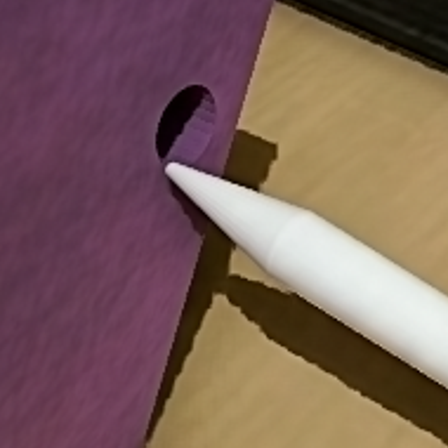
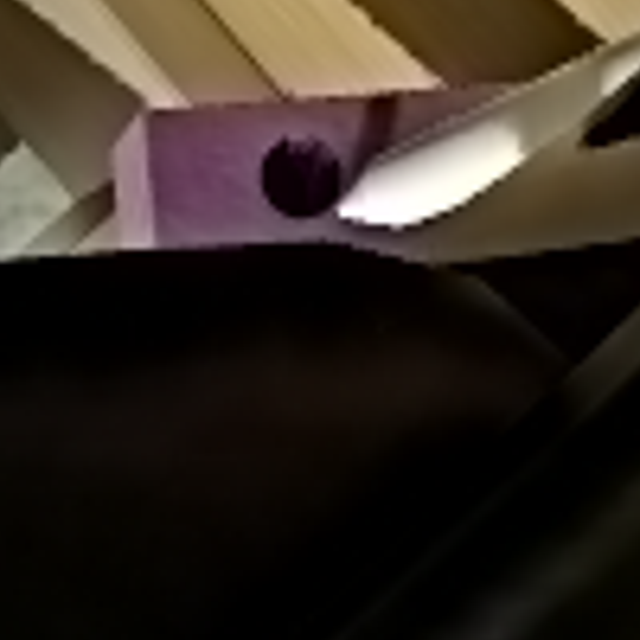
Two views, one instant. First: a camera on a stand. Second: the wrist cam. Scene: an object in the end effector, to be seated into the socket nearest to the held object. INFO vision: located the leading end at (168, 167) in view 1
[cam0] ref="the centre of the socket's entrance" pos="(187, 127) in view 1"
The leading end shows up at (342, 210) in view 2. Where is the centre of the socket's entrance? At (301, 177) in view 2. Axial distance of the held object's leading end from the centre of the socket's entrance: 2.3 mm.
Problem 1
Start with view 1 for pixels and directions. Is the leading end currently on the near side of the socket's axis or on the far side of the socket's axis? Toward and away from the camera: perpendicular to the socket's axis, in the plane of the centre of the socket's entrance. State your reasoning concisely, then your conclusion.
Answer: View 1: leading end at (168, 167), socket at (187, 127)
View 2: leading end at (342, 210), socket at (301, 177)
Let g be the gap along the axis, d the offset away from view 1's camera, and s the offset downward in view 1
s ≈ 5.1 mm
In view 1 it looks -0.3 mm out along the axis: 0.84 g + 0.54 d - 0.01 s = -0.3
In view 2 it looks 6.2 mm across the axis (down is positive): -0.82 d + 0.58 s = 6.2
Solving: g = 2.2 mm, d = -4.0 mm
Final answer: near side

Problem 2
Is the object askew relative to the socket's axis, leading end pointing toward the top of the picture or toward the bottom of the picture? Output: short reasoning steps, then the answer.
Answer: Leading end at (168, 167)
30 mm back along its center line: (387, 304)
If it were straight, that would be at (399, 265)
The difference has a component of 40.9 px toward the bottom of the picture
At about 8.84 px/mm, that's 40.9 / 8.84 = 4.6 mm
Its back end leans asin(4.6 / 30) = 9° that way, so its leading end points toward the top of the picture
Final answer: up

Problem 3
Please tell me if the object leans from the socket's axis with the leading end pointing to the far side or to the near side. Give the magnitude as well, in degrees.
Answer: near side, 5°

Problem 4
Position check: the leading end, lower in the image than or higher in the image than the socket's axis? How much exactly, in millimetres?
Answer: lower, 5.1 mm
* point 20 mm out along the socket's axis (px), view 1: (334, 190)
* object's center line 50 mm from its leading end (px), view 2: (527, 132)
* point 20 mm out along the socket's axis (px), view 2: (336, 158)
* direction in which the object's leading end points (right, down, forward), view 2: [-0.47, 0.28, 0.84]
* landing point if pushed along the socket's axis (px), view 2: (338, 212)
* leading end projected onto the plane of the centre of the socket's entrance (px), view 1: (150, 159)

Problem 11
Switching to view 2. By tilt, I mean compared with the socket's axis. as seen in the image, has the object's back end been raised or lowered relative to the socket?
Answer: it's been raised.

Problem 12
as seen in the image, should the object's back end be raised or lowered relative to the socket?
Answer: it should be lowered.
